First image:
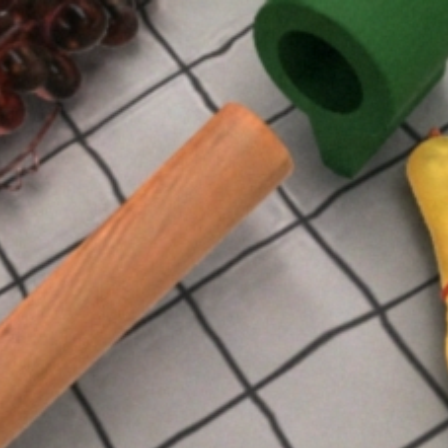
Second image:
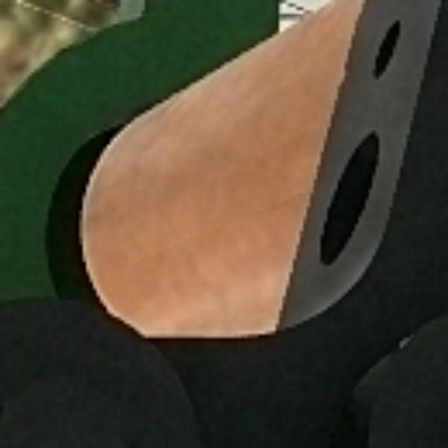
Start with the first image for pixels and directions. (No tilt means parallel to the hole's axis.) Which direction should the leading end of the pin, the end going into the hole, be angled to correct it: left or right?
left
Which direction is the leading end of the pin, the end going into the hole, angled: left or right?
right
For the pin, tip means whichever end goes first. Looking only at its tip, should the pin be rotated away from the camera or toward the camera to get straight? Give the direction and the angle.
Away from the camera, 8.6°
